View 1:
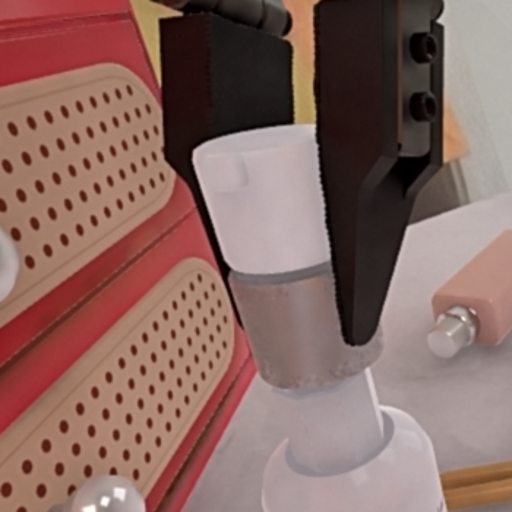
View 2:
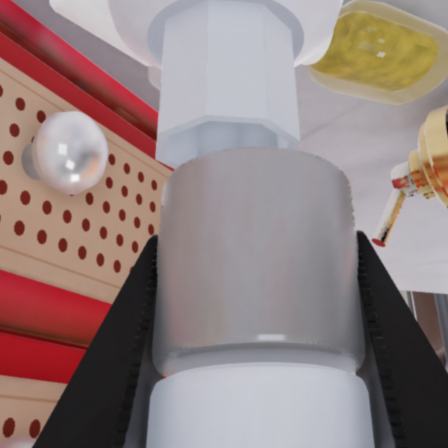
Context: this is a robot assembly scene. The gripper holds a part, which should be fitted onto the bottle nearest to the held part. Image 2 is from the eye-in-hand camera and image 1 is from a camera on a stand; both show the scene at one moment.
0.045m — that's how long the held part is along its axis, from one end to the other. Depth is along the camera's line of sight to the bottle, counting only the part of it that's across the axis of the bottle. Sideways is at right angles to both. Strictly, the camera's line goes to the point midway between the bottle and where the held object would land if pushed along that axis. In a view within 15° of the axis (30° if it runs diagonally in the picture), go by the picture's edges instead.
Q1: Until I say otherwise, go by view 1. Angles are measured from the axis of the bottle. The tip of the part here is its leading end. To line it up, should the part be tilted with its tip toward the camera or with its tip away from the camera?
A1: Tilt it 2.4° with its tip away from the camera.

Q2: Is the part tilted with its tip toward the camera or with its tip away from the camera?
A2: It's tilted 2.4° with its tip toward the camera.

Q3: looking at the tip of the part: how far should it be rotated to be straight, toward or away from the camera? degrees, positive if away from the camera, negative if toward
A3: +2.4°

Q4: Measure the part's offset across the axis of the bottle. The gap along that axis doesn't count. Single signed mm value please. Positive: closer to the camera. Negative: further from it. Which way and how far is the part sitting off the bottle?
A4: 4.0

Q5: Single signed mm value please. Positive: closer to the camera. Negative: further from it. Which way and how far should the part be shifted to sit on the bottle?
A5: -4.0

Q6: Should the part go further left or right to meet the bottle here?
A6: left
